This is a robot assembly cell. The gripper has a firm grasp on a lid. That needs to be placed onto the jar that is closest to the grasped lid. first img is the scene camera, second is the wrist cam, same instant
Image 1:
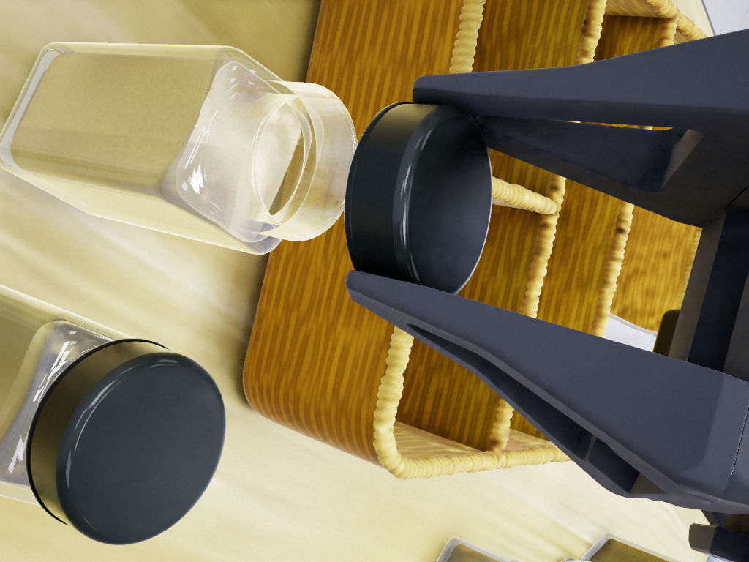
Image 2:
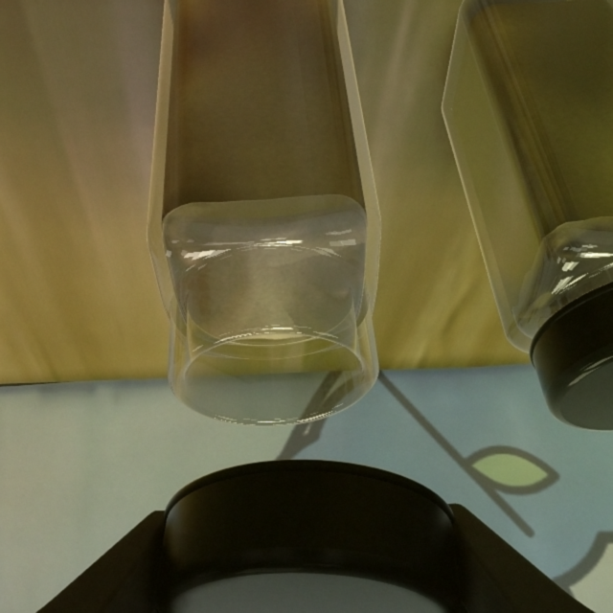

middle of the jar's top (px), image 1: [308, 164]
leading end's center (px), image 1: [398, 201]
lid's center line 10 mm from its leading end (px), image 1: [438, 205]
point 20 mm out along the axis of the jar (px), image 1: [371, 173]
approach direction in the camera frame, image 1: [-0.75, -0.19, 0.63]
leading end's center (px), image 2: [309, 527]
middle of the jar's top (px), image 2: [275, 385]
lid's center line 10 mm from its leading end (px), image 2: [307, 595]
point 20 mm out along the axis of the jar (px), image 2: [282, 494]
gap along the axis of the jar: 26.8 mm
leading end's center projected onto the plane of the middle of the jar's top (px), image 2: [296, 372]
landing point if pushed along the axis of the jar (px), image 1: [312, 186]

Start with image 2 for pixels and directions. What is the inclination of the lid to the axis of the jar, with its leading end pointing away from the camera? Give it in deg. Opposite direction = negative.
6.5

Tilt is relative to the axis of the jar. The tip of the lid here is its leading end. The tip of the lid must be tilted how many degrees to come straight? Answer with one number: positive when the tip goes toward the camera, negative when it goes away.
+6.5°

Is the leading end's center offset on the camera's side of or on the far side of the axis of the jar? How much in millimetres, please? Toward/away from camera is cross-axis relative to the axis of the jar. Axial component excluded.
4.2 mm to the camera's side

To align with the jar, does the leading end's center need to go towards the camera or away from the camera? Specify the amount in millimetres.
4.2 mm away

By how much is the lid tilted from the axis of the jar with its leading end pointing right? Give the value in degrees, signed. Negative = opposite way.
6.1

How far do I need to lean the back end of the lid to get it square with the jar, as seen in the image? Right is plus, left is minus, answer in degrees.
6.1°
